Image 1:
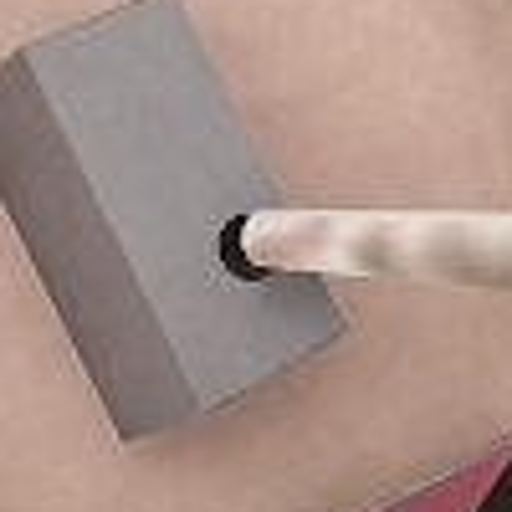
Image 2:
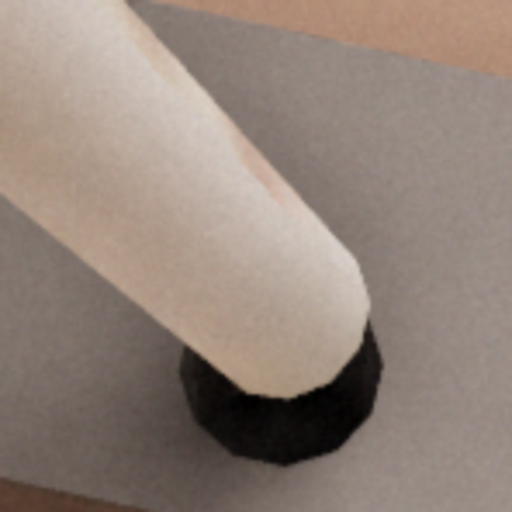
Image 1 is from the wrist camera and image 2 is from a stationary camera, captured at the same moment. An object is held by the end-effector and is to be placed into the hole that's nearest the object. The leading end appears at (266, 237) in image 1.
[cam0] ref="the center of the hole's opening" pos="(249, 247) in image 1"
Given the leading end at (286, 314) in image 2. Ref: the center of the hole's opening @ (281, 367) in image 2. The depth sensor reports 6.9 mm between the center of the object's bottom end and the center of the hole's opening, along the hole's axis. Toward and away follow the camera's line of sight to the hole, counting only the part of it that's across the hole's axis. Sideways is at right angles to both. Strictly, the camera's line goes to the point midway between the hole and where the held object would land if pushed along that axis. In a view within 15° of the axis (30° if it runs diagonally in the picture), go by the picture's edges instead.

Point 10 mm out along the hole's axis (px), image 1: (278, 233)
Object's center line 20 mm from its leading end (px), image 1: (354, 242)
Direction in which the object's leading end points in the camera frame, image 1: [-0.66, 0.04, 0.75]
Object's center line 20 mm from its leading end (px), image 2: (139, 174)
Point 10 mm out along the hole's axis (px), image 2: (280, 302)
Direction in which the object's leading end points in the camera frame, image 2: [0.30, 0.16, 0.94]
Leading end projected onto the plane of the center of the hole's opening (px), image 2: (286, 359)
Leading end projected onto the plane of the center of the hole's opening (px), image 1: (246, 248)
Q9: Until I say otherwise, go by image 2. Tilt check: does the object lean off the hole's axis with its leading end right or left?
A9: Right
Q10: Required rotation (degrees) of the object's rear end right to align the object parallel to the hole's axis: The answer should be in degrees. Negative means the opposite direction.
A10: 19
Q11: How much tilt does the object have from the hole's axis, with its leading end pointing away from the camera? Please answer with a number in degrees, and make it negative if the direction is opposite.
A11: 0
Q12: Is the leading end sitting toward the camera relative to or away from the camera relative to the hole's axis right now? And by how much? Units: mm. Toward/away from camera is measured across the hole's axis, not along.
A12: 0 mm
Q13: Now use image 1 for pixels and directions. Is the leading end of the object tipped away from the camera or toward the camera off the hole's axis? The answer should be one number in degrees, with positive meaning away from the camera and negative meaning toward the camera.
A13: -5
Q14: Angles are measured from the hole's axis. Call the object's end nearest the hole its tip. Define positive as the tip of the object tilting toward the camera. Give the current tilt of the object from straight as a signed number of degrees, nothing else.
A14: 5
